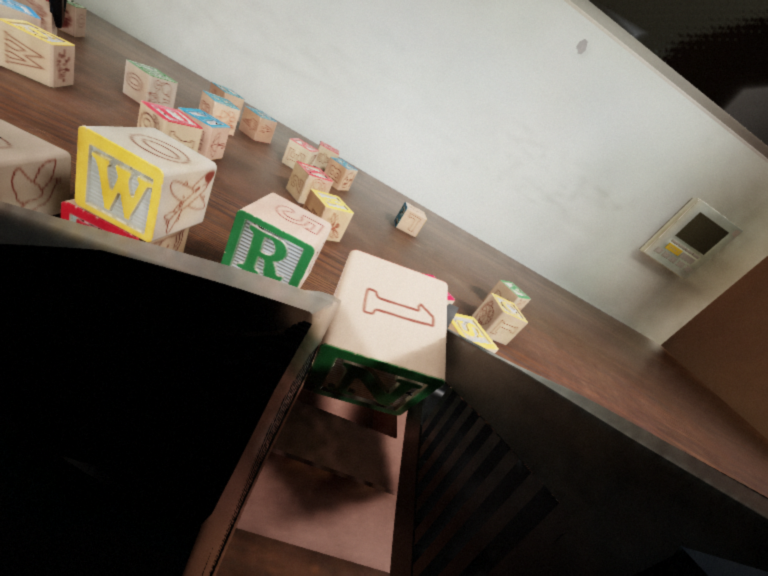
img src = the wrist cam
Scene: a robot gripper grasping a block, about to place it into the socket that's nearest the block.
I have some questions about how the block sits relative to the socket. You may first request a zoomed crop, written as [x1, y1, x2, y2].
[180, 240, 490, 550]
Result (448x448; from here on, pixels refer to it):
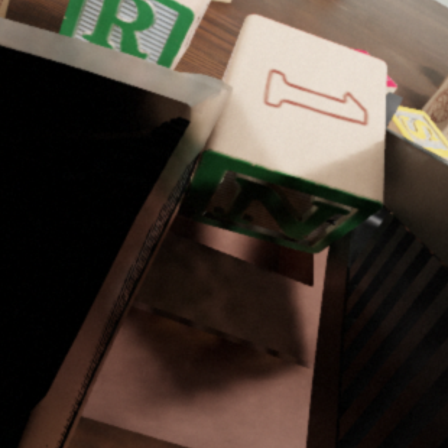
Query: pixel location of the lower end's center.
[263, 169]
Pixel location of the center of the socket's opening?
[247, 190]
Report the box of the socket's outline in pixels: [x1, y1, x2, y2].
[149, 113, 314, 287]
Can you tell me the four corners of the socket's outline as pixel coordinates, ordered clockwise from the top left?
[194, 113], [314, 168], [313, 287], [149, 223]
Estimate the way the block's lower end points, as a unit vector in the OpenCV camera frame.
[-0.33, 0.57, 0.75]
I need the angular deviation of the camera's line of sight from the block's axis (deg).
28.7 degrees
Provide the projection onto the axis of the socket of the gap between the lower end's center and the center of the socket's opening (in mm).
8.1 mm
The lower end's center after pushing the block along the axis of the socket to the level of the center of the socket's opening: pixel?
[247, 192]
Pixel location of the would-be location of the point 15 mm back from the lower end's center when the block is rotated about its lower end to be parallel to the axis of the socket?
[296, 121]
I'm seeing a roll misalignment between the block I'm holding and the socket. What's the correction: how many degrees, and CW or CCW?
2.9° CW
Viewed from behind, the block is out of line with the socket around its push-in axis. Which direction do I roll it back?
Clockwise
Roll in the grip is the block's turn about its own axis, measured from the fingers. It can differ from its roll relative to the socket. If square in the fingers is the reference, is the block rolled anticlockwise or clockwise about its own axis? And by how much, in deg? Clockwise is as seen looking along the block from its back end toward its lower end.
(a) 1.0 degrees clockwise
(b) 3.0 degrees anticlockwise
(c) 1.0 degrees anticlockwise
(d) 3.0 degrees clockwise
b
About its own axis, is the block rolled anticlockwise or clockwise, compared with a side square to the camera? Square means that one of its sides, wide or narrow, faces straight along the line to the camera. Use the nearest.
anticlockwise
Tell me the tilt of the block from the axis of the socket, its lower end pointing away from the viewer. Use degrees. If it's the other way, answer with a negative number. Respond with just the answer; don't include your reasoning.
22.5
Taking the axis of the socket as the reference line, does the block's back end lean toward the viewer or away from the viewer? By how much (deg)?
toward, 22.5 degrees
